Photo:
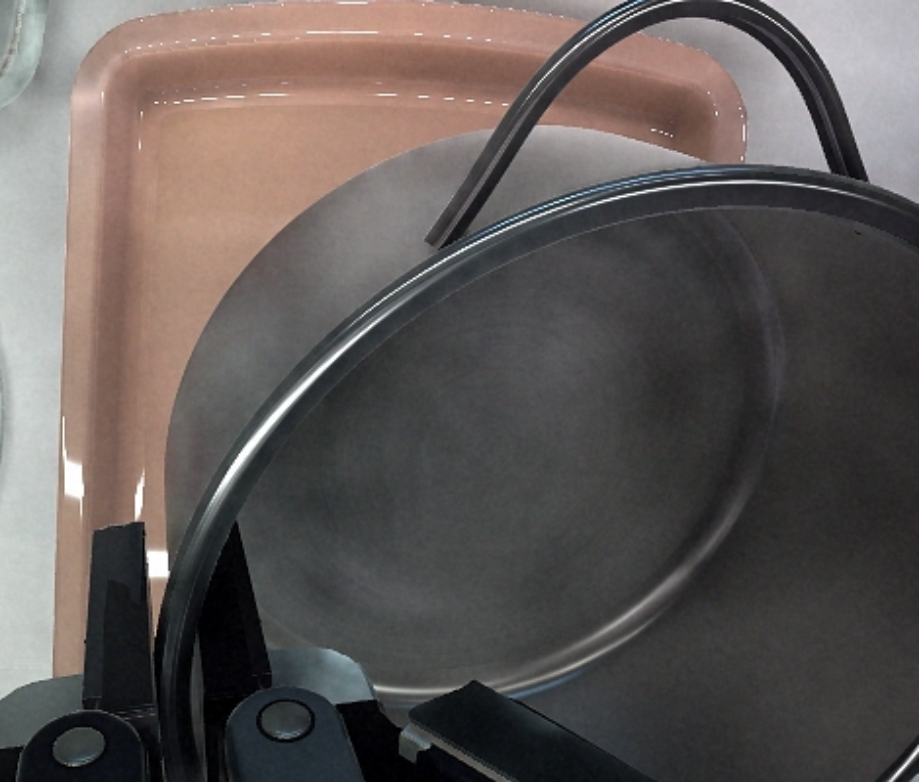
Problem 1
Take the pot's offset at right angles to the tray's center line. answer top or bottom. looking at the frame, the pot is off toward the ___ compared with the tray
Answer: top
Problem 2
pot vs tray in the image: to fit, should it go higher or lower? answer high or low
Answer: low
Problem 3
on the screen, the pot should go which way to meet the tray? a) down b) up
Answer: a
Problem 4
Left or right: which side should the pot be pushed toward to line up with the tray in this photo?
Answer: left
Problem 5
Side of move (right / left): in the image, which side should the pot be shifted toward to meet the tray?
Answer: Left
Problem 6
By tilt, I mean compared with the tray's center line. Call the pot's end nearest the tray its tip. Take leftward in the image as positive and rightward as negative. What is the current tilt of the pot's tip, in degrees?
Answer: 13°
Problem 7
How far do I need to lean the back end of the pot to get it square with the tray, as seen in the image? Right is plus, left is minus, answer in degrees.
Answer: -13°
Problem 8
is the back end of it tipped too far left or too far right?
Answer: right
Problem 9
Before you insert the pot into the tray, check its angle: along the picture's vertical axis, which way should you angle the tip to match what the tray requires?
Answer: Down
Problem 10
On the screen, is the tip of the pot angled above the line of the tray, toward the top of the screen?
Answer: Yes
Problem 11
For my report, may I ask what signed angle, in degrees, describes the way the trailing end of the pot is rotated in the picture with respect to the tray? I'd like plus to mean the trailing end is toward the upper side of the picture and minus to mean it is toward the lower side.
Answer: -17°
